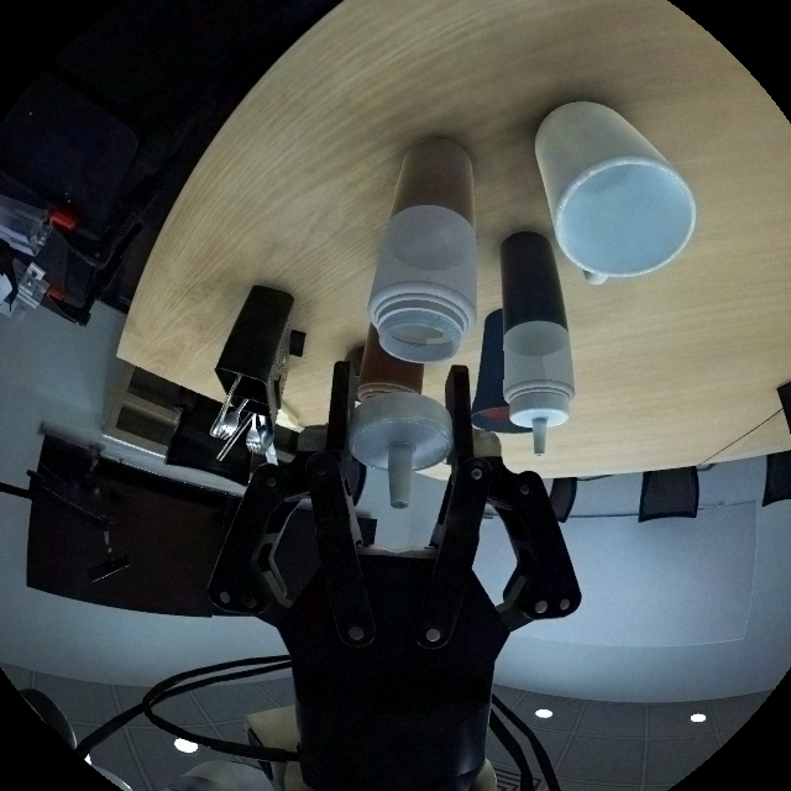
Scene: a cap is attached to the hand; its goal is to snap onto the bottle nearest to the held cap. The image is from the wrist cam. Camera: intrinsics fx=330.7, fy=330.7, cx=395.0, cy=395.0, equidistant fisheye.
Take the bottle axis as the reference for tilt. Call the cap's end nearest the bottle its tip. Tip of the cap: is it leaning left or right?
Left.
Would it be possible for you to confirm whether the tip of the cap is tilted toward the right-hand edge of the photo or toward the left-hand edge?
It is tilted toward the left-hand edge.
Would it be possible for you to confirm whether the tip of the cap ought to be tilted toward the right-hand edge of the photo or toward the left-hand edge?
It ought to be tilted toward the right-hand edge.
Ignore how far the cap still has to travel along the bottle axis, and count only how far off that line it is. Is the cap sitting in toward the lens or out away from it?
out
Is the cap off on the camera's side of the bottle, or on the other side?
the other side
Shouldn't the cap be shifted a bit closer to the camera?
Yes
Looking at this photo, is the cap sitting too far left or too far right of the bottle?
It's sitting too far left.
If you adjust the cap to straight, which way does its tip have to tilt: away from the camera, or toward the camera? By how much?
Toward the camera, 20.6 degrees
